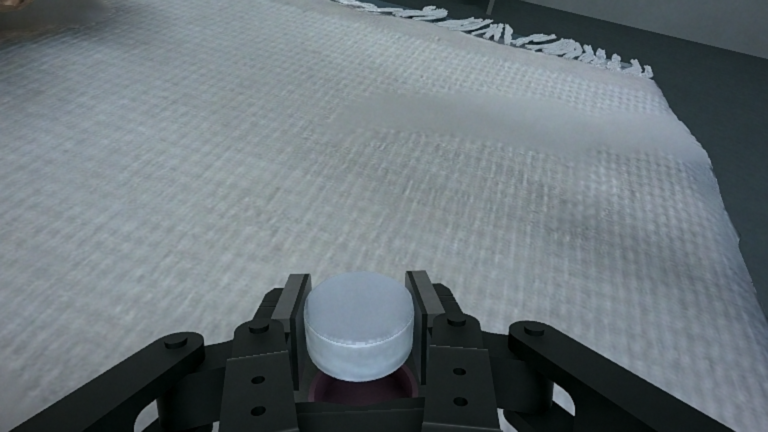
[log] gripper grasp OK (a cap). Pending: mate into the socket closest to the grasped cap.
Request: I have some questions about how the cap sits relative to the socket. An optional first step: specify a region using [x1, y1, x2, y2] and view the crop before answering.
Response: [240, 222, 450, 432]
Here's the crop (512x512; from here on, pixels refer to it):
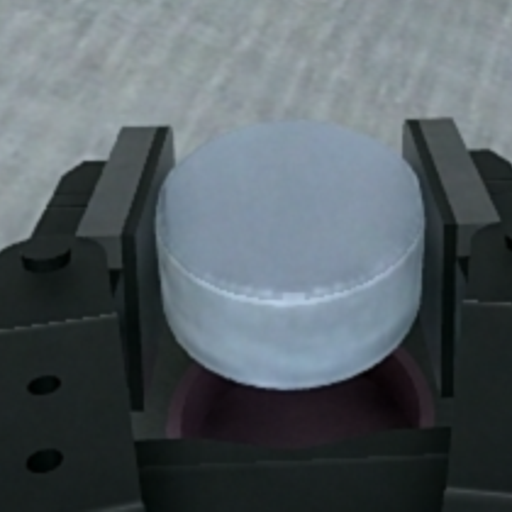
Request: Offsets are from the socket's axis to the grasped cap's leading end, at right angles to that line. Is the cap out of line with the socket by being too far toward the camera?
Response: Yes
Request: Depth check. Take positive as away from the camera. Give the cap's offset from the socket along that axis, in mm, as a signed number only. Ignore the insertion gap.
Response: -3
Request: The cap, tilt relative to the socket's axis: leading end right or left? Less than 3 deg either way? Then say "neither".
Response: neither
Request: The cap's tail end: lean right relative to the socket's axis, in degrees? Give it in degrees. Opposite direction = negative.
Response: +1.6
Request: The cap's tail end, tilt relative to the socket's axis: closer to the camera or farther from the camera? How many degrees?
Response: 1.4 deg closer
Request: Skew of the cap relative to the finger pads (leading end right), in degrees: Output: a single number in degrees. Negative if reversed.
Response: +0.2
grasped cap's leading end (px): (292, 290)
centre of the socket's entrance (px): (300, 412)
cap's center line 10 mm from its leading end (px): (291, 234)
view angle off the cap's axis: 44.2 deg
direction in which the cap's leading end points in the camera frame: [-0.01, 0.87, 0.50]
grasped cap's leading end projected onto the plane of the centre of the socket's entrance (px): (301, 427)
